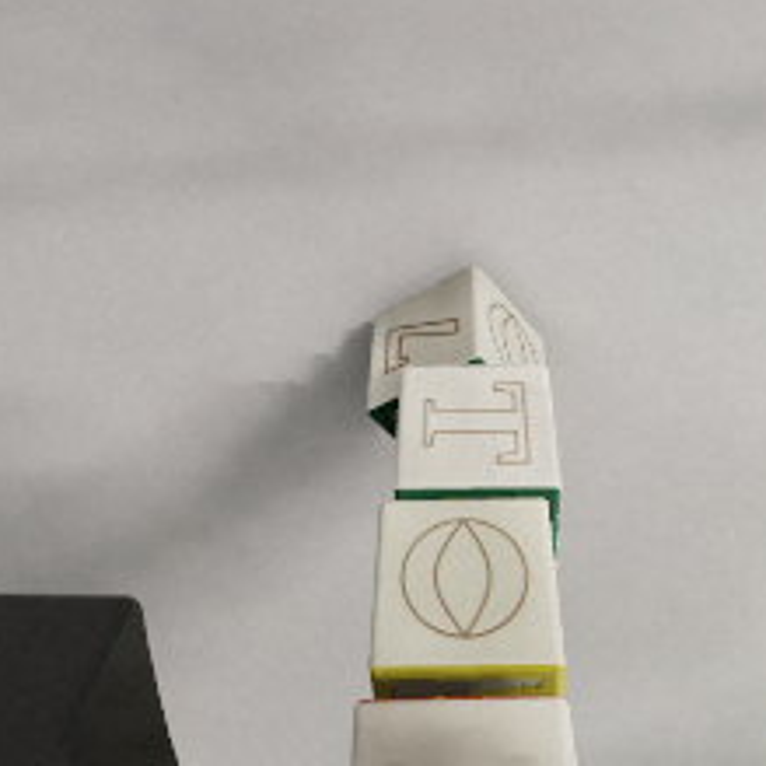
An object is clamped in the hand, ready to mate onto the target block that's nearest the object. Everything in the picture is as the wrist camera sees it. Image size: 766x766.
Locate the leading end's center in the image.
(470, 729)
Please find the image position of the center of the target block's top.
(468, 719)
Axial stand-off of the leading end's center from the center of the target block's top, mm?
5.0 mm
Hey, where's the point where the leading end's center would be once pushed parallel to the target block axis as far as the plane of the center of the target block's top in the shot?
(469, 695)
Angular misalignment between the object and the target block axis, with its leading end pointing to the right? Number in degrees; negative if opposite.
+0.6
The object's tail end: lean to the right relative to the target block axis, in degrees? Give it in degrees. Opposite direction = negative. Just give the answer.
-0.6
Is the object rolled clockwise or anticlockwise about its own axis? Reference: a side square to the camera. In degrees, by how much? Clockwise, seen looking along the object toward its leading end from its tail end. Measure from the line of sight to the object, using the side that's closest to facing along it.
6.0° anticlockwise
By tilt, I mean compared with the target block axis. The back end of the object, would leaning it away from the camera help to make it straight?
No
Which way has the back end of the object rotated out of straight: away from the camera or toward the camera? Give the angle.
Away from the camera, 9.3°
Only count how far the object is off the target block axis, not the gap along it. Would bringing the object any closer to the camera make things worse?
Yes
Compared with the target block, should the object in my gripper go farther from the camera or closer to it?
It should go farther from the camera.
